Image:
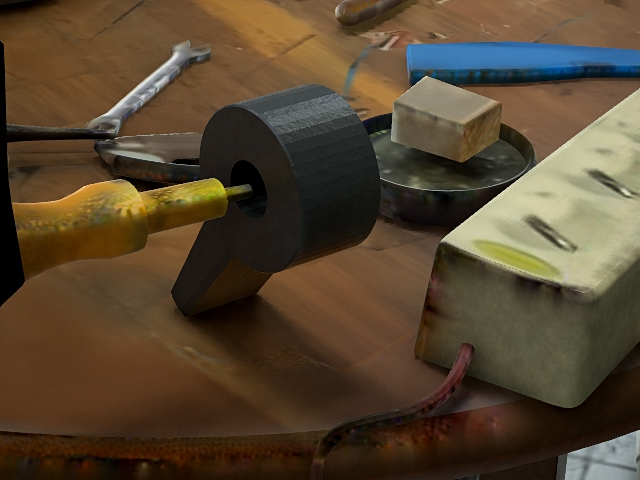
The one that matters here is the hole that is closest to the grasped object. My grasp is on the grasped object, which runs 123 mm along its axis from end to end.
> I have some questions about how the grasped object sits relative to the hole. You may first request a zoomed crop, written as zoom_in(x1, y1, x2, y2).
zoom_in(170, 120, 360, 310)
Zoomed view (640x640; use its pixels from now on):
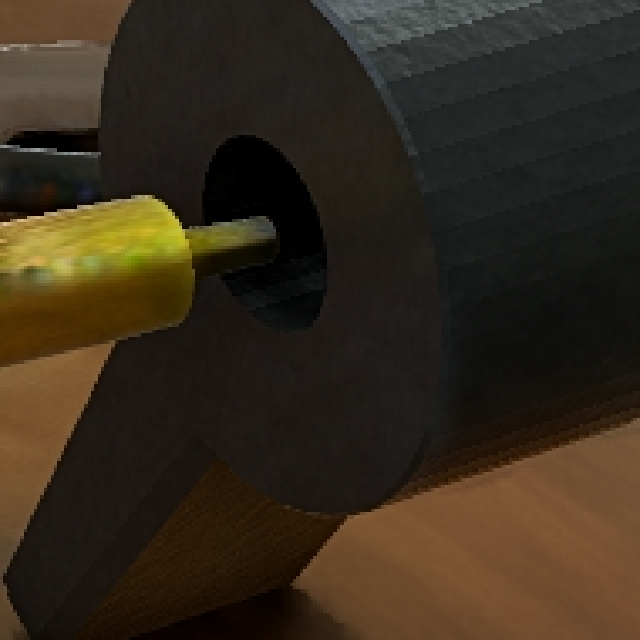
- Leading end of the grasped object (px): (264, 239)
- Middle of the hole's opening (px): (264, 236)
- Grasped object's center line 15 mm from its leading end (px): (116, 270)
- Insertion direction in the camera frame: [0.78, -0.26, 0.57]
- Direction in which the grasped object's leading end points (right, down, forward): [0.79, -0.19, 0.58]
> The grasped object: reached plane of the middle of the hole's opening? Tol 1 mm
Yes
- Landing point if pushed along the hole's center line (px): (268, 238)
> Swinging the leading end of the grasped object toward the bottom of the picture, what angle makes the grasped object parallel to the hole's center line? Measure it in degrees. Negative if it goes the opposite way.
-4
